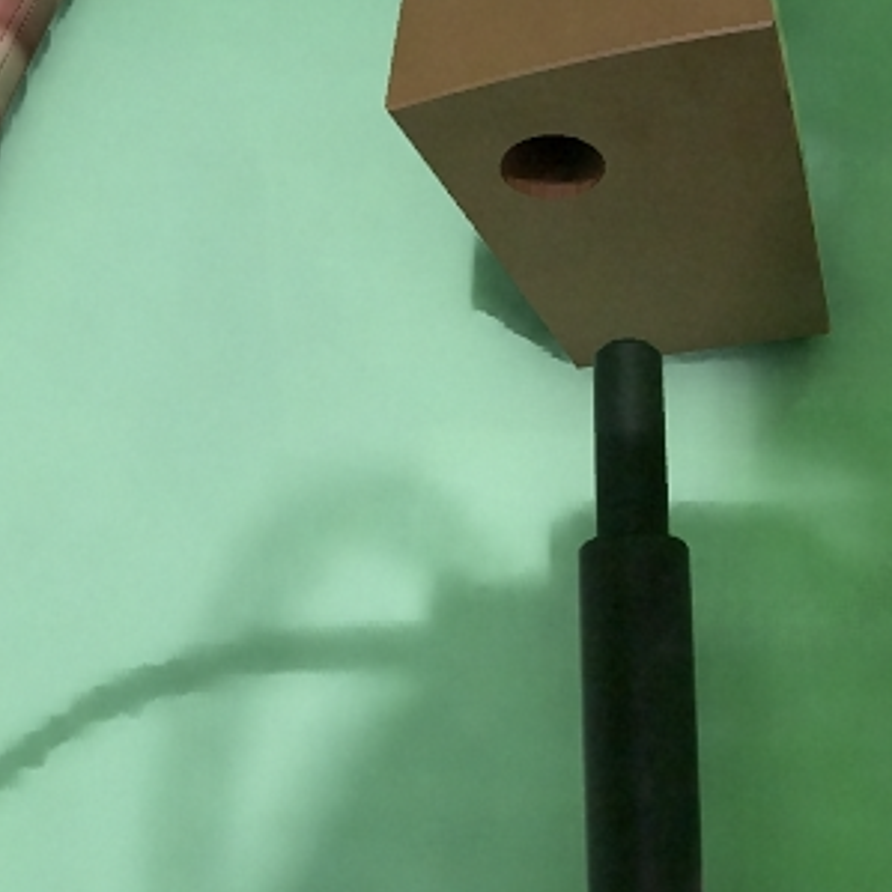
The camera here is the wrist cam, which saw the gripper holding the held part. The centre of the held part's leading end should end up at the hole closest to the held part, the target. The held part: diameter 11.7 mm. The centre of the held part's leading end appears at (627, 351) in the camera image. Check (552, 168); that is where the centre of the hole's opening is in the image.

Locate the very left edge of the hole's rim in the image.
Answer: (499, 170)
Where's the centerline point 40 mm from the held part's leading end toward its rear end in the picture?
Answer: (638, 712)
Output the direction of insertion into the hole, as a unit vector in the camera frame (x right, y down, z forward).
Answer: [-0.04, -0.97, 0.24]
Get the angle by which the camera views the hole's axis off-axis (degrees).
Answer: 51.2°
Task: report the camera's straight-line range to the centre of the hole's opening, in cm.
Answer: 12.1 cm
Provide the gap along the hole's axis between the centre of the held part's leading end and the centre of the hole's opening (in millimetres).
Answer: 24.9 mm
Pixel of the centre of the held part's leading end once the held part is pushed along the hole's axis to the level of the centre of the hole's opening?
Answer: (621, 177)
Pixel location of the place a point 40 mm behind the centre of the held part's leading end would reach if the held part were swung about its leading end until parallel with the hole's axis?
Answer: (640, 711)
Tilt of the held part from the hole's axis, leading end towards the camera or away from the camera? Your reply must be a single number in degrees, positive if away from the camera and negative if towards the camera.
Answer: -0.8
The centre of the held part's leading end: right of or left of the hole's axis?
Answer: Right
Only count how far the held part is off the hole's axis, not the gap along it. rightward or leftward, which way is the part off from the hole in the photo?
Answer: rightward
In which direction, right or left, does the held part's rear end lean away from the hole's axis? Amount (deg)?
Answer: Left, 0.3°
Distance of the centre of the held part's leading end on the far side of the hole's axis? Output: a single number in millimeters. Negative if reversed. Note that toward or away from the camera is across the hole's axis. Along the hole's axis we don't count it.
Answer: +2.2
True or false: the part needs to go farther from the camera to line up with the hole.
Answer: False
